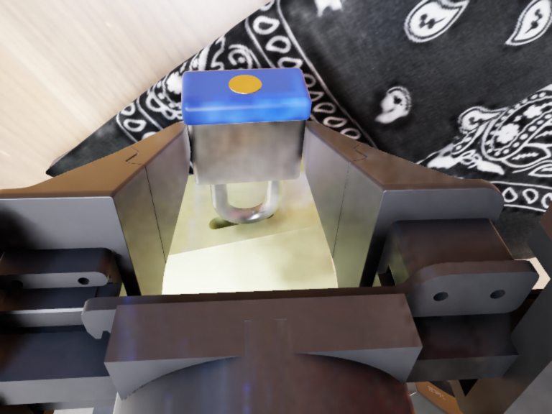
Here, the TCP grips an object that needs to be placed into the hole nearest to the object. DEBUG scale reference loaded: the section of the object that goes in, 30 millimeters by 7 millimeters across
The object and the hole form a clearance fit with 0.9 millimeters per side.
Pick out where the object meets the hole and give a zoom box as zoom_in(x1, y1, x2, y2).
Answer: zoom_in(110, 40, 370, 300)
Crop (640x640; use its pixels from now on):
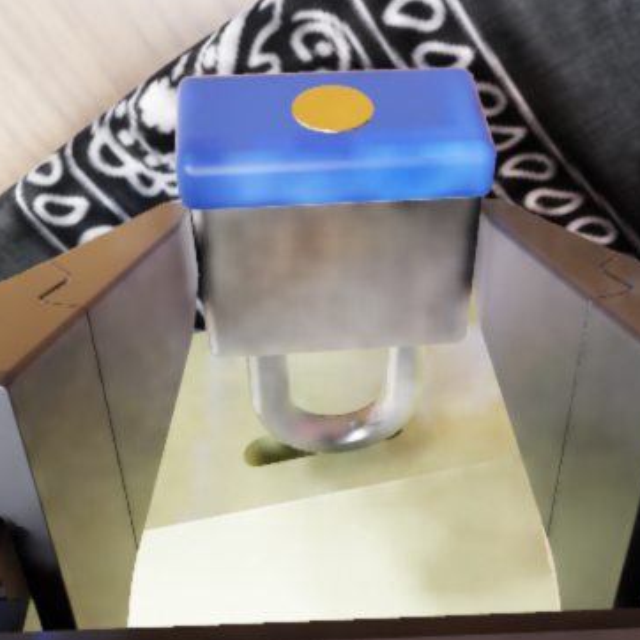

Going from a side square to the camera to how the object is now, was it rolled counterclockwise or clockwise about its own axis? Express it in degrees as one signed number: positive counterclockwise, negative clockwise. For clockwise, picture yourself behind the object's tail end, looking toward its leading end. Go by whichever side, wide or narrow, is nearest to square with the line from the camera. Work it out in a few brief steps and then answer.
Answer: Across its leading end, its midline runs from x=302, y=449 to x=372, y=444
Square to the camera, that would run from x=302, y=447 to x=372, y=446
So it's rolled about 4° counterclockwise
Answer: 4

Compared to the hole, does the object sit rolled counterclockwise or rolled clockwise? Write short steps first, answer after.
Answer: Across its leading end, its midline runs from x=302, y=449 to x=372, y=444
Matched to the hole, that would run from x=302, y=447 to x=372, y=446
So it's rolled about 4° counterclockwise
Answer: Counterclockwise

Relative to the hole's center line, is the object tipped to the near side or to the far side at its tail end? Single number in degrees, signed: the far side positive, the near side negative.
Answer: -14

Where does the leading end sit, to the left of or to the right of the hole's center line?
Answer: Right

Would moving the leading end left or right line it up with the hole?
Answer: Left

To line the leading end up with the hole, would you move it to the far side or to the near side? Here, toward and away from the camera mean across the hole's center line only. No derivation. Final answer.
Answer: Far side

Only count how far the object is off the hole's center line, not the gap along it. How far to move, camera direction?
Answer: 6.9 mm away from the camera.

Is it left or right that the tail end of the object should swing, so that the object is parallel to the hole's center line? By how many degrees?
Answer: Left, 12 degrees

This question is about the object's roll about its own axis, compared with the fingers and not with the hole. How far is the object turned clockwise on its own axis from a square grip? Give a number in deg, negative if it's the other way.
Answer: -3
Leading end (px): x=337, y=446
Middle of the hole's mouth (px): x=323, y=438
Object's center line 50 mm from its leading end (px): x=334, y=230
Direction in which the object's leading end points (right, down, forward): [-0.04, 0.67, 0.74]
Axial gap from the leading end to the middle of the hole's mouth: 2.2 mm
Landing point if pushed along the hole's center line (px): x=340, y=455
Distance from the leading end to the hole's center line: 7.1 mm
